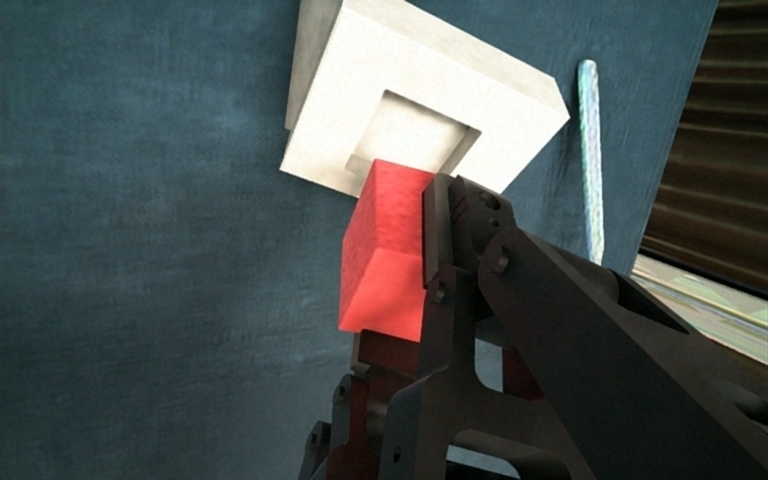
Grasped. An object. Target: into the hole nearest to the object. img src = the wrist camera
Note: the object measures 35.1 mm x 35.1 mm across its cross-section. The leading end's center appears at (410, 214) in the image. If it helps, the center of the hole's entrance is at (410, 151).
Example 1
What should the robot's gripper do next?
Swing the object's tail end 3.6 deg left and 2.5 deg farther from the camera, pivoting on its leading end. Twist it 6.5 deg clockwise, as seen from its tail end. Then push it straight in.

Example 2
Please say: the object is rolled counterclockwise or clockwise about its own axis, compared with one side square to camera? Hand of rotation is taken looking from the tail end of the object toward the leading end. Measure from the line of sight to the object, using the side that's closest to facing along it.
clockwise
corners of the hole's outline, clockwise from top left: (385, 88), (483, 131), (429, 201), (343, 169)
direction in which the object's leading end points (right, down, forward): [-0.03, -0.72, 0.69]
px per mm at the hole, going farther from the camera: 2.2
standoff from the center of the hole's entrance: 32 mm
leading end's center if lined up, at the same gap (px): (410, 214)
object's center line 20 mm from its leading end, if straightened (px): (410, 264)
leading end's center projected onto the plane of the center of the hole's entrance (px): (410, 150)
